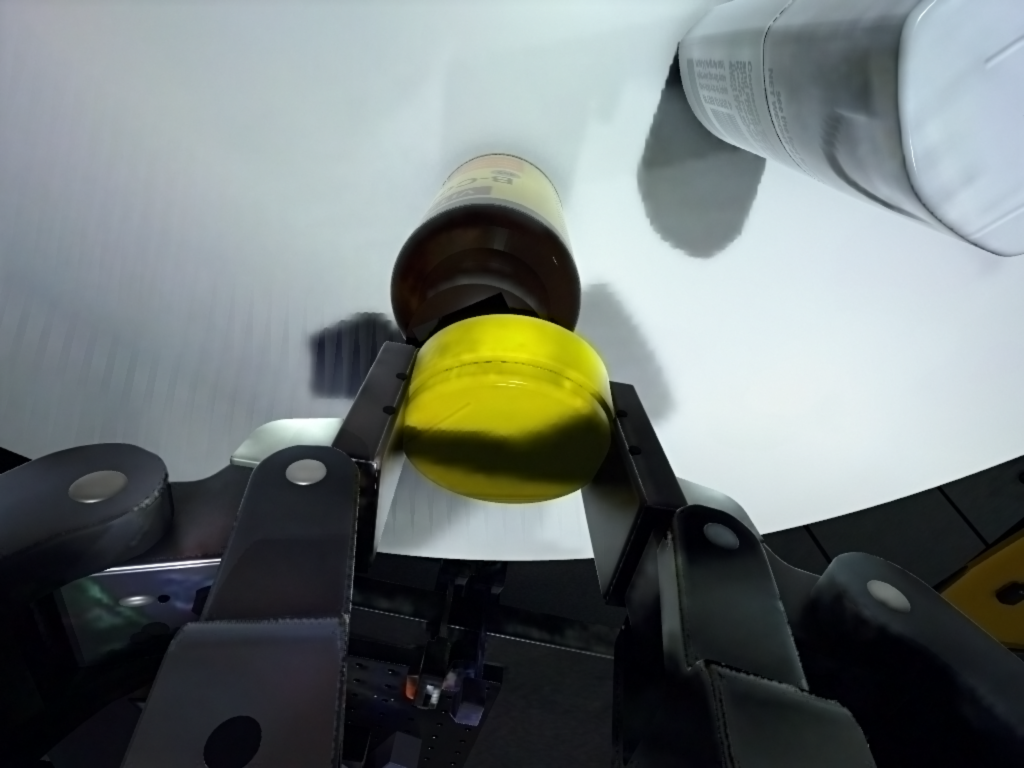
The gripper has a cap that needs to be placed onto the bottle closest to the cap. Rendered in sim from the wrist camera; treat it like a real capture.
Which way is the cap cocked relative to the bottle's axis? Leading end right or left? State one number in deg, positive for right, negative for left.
1
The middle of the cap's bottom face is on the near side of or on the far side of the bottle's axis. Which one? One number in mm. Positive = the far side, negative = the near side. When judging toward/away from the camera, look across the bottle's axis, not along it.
2.4
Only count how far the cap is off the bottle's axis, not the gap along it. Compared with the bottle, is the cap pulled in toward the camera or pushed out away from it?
Pushed out
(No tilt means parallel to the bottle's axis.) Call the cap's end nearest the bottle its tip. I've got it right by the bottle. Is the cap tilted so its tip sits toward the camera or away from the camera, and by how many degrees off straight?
Tip toward the camera, 14°
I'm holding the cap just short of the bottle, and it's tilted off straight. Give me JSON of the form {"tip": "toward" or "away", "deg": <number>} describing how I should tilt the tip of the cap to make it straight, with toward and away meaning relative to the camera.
{"tip": "away", "deg": 14}
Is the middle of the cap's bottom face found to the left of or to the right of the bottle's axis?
Right
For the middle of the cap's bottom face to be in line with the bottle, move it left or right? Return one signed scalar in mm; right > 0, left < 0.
-7.5
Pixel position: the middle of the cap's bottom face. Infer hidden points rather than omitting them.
(509, 391)
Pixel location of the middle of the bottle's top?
(477, 351)
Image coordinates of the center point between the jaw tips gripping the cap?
(504, 405)
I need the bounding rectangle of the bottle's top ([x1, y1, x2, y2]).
[405, 283, 549, 409]
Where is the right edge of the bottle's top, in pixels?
(550, 359)
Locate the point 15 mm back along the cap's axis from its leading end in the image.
(503, 452)
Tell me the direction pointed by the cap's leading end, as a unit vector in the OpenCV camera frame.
[0.07, -0.73, 0.68]
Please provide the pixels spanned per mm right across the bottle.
4.6
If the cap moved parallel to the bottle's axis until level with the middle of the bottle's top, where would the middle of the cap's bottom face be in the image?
(510, 365)
